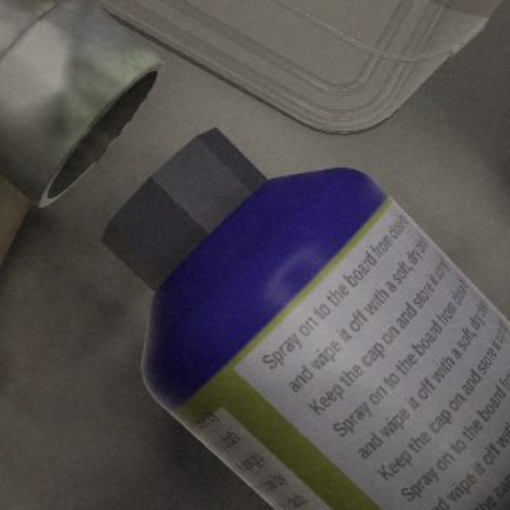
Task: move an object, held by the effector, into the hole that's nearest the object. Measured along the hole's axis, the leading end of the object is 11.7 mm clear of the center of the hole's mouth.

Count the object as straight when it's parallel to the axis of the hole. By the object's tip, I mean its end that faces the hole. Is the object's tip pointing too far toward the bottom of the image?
No

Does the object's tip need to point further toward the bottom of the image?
Yes

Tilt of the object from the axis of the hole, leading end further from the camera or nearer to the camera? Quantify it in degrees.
further, 3.7°

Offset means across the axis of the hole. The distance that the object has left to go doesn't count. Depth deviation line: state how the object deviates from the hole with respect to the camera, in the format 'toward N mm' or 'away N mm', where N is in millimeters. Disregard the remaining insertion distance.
toward 5.8 mm

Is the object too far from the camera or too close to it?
Too close to the camera, by 5.8 mm.

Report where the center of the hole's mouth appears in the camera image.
x=103, y=134

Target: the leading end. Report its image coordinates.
x=158, y=183

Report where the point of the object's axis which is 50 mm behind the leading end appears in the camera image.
x=378, y=399

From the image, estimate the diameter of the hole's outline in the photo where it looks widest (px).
168 px

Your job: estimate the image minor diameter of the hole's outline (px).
24 px

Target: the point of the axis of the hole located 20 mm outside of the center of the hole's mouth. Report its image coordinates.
x=201, y=217

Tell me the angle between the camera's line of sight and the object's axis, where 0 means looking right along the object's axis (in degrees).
83.0°

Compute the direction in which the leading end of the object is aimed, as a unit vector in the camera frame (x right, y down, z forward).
[-0.69, -0.69, -0.21]

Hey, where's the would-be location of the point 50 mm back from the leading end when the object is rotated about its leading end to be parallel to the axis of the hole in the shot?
x=392, y=378

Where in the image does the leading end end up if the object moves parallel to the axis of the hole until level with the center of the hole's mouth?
x=97, y=133

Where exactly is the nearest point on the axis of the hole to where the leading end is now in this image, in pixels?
x=161, y=183
